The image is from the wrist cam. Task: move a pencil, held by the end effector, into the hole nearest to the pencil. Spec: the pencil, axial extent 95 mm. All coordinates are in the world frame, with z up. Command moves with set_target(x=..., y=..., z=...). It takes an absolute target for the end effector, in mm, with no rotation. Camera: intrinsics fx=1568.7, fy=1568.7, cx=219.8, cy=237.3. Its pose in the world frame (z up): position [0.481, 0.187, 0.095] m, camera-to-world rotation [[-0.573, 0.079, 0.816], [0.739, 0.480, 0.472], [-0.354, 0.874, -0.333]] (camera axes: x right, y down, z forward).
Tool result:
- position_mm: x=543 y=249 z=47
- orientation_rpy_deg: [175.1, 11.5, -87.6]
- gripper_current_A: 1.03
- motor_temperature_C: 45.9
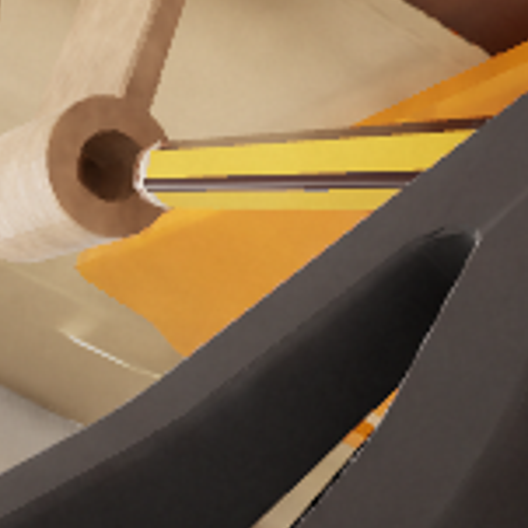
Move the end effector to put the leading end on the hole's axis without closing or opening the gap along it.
set_target(x=543, y=247, z=45)

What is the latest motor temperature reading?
45.9 C
